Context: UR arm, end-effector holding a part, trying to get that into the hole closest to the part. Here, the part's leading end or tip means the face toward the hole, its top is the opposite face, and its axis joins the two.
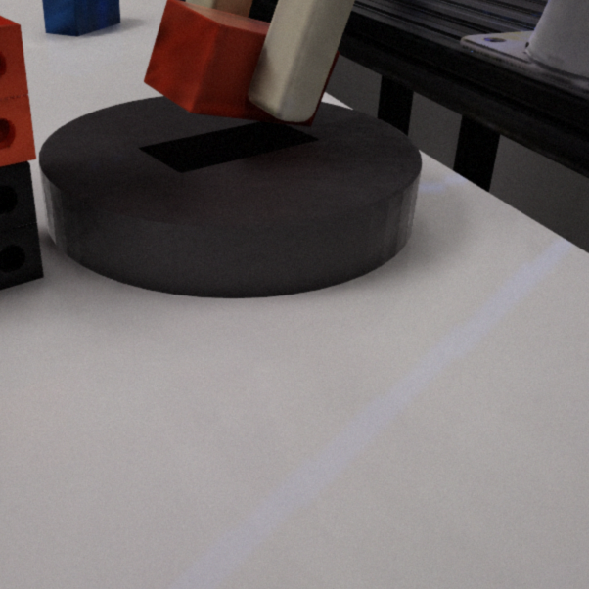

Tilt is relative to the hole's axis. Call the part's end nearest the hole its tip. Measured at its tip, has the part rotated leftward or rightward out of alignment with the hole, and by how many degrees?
Leftward, 18°
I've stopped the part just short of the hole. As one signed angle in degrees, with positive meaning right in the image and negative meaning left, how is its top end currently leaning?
18°
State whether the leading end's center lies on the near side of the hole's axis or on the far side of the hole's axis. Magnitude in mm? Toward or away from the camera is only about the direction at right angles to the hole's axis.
0 mm
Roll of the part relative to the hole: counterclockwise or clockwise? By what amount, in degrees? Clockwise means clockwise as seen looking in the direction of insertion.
Counterclockwise, 5°
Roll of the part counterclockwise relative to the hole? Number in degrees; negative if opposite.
+5
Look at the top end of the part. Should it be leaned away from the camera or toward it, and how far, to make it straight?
Toward the camera, 4 degrees
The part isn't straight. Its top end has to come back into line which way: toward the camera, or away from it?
toward
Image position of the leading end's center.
(231, 105)
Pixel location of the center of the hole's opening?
(230, 143)
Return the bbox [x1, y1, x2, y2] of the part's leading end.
[141, 81, 312, 127]
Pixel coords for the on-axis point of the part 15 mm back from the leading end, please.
(244, 65)
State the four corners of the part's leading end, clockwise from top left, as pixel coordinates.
(141, 81), (263, 99), (312, 127), (190, 114)
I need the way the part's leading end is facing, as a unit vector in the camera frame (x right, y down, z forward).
[-0.32, 0.87, 0.38]
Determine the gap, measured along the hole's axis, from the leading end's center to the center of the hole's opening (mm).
14 mm
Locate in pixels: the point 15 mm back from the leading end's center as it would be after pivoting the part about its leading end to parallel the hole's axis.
(231, 63)
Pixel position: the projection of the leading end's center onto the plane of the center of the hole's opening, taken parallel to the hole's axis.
(230, 143)
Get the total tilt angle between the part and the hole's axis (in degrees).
18°
